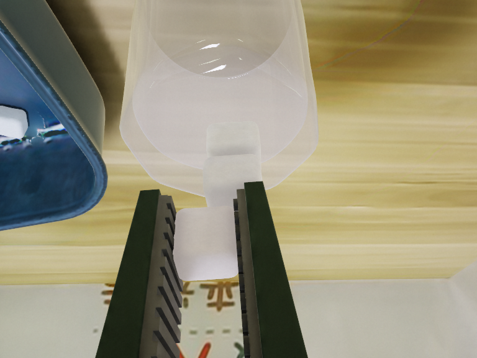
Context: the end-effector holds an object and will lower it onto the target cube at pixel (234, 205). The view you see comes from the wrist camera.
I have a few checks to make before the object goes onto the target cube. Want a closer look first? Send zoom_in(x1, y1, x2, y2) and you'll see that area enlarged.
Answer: zoom_in(130, 130, 310, 310)
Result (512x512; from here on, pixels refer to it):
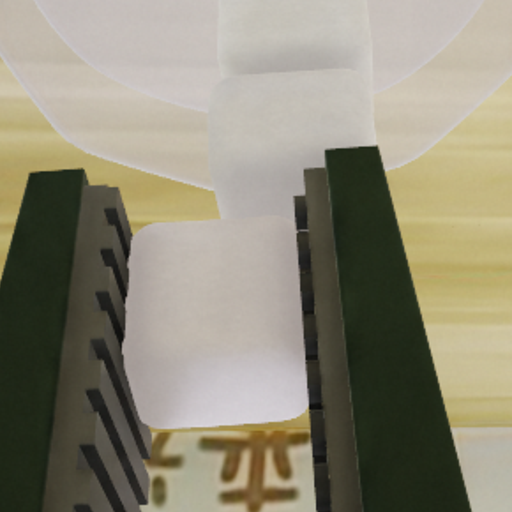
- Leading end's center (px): x=219, y=247
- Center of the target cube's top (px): x=297, y=214
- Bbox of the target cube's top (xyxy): [211, 162, 374, 259]
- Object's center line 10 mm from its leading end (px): x=220, y=338
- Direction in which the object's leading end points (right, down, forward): [-0.07, -0.75, 0.66]
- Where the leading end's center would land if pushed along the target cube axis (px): x=220, y=225
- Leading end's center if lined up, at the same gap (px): x=298, y=235

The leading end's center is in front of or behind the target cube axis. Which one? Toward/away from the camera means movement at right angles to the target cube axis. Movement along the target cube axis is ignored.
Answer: Behind

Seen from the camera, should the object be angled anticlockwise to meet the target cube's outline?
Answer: Yes

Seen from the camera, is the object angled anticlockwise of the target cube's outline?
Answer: No

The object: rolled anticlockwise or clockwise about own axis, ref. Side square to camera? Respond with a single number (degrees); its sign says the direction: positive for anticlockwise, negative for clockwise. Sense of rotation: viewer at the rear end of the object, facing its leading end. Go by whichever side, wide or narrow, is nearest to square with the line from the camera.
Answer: 4

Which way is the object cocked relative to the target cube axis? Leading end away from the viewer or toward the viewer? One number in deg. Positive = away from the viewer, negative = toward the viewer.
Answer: 3

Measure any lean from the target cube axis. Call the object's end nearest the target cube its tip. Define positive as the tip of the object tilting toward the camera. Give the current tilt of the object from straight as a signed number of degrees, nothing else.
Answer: -3
